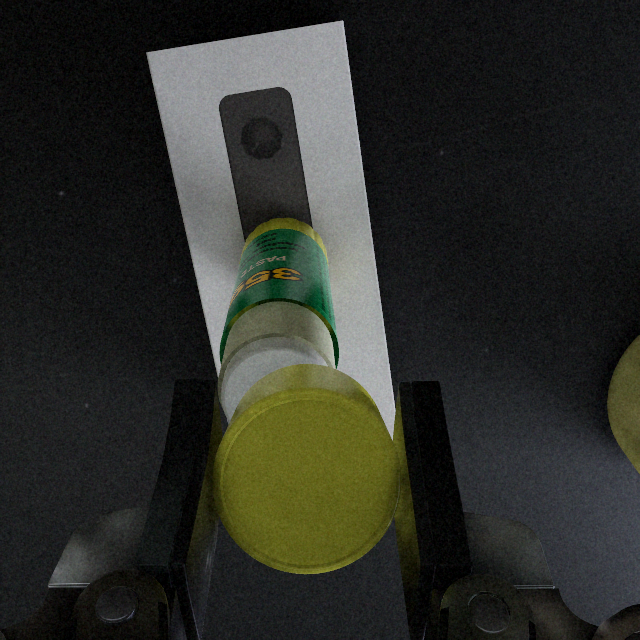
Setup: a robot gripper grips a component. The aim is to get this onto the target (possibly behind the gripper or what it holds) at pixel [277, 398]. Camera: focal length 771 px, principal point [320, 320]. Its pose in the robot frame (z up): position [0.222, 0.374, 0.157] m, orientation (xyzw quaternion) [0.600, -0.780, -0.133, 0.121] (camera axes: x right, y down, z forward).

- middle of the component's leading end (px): [307, 441]
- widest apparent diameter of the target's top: 114 px
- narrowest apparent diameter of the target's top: 102 px
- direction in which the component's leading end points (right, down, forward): [-0.02, -0.07, 1.00]
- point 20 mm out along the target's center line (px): [274, 444]
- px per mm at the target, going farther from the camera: 4.1
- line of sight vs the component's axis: 13.1°
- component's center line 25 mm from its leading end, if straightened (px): [308, 517]
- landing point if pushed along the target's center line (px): [305, 393]
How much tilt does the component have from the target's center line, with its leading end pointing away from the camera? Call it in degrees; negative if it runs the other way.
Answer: 16.5
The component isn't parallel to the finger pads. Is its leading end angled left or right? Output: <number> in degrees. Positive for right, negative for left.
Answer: -0.7
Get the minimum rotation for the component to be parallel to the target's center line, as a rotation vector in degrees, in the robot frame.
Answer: [-4, -16, 0]
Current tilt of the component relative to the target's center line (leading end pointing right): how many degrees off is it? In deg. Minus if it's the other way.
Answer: 1.0
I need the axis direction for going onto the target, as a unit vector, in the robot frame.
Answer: [0.00, 0.00, -1.00]
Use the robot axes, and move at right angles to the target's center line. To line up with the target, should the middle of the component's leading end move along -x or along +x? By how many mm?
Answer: +x, 0.6 mm
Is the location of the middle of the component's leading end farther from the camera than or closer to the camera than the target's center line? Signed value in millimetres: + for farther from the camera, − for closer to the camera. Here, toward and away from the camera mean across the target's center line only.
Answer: -1.2
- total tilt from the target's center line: 16.5°
